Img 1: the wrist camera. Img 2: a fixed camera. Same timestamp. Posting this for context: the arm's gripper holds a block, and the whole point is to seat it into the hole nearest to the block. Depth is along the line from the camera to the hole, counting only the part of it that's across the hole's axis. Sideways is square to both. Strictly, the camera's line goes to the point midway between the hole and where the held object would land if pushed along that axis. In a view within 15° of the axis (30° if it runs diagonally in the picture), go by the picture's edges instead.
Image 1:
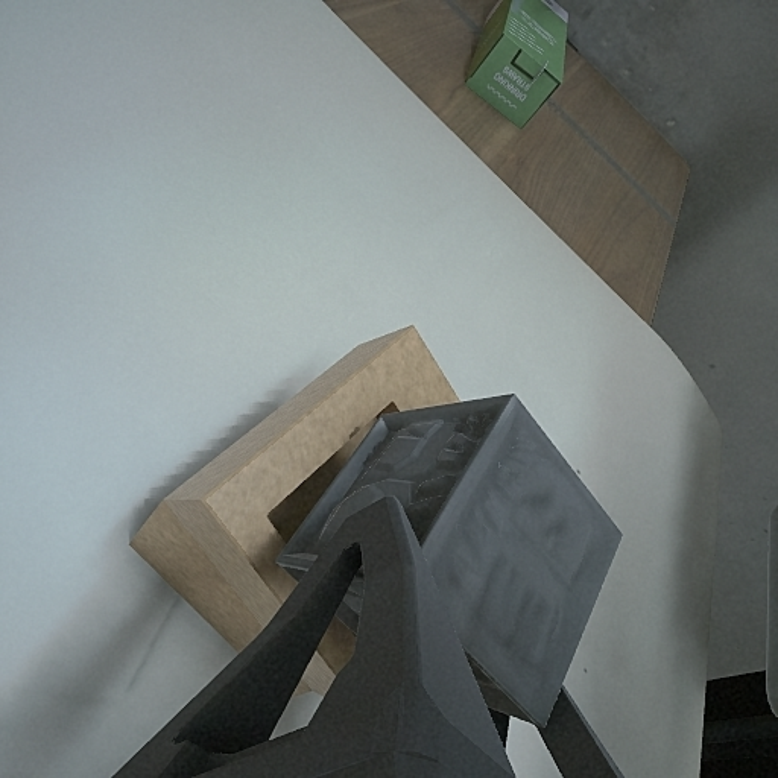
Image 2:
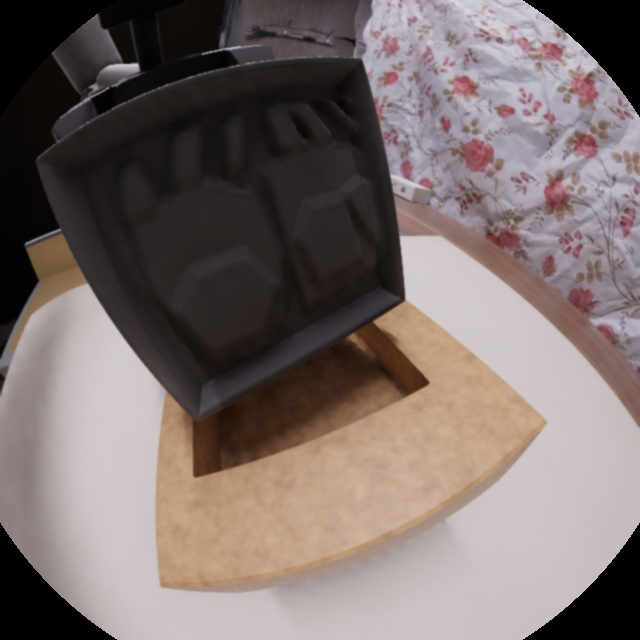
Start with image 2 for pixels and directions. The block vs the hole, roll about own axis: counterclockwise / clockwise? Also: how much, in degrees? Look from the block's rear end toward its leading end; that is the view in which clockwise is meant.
11° counterclockwise

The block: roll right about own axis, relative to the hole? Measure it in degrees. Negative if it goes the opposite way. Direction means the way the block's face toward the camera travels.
+11

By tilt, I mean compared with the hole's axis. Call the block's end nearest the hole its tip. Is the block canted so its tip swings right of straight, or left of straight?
Right

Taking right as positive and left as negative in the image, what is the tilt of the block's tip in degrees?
2°

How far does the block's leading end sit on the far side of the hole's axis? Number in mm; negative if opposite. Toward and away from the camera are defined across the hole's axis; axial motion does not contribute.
+7.4

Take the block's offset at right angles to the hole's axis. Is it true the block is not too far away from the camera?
No

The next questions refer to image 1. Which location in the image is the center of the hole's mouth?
(383, 525)

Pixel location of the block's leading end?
(389, 540)

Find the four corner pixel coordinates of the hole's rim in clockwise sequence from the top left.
(265, 515), (392, 400), (478, 533), (373, 661)

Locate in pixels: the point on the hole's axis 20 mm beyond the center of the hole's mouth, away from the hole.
(422, 527)

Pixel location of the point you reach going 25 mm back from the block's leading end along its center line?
(446, 547)

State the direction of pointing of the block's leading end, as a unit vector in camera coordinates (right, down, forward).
[-0.60, 0.13, 0.79]

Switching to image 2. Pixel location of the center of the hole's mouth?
(282, 357)

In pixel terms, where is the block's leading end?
(267, 309)

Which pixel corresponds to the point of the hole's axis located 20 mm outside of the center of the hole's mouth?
(258, 298)

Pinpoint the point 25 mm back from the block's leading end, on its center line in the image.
(233, 227)

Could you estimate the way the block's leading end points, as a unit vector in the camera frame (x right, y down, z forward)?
[0.24, 0.78, 0.58]

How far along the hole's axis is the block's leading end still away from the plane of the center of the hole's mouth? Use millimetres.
12.3 mm

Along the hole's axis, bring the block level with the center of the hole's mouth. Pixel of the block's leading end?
(280, 341)

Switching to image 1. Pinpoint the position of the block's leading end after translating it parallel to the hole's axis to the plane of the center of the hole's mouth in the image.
(366, 538)
